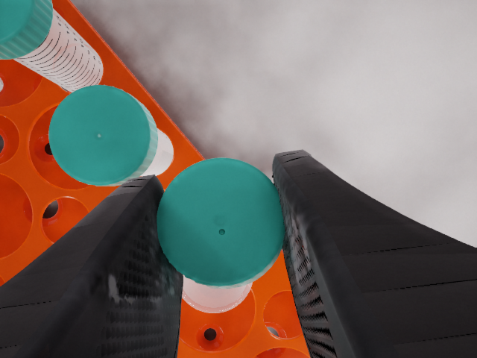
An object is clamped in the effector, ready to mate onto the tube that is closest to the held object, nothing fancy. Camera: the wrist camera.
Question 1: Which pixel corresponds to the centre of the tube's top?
(214, 273)
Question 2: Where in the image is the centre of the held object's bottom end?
(225, 228)
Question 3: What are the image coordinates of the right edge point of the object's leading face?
(285, 227)
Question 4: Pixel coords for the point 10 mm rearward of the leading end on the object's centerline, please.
(220, 219)
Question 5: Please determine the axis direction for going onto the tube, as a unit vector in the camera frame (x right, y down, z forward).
[-0.03, 0.00, 1.00]
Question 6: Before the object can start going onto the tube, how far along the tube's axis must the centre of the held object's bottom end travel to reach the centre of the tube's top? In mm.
Unclear when looking along the axis: roughly 6 to 17 mm. A side view would help.
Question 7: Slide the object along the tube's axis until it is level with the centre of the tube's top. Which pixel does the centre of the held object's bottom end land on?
(225, 221)
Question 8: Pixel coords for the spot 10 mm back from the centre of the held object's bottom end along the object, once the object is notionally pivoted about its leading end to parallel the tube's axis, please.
(226, 234)
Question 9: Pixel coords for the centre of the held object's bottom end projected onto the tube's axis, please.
(212, 288)
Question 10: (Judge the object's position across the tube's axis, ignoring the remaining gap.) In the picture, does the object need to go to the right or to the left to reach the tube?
It needs to go to the left.
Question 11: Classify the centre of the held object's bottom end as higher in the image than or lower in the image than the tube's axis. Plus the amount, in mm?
Higher, 11.0 mm
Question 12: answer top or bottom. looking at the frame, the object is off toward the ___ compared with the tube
top
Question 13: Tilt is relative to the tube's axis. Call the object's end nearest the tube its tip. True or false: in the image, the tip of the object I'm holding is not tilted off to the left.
True
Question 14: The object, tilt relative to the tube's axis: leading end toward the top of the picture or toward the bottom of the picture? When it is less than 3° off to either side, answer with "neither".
Down
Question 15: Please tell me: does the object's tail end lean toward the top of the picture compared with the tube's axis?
Yes
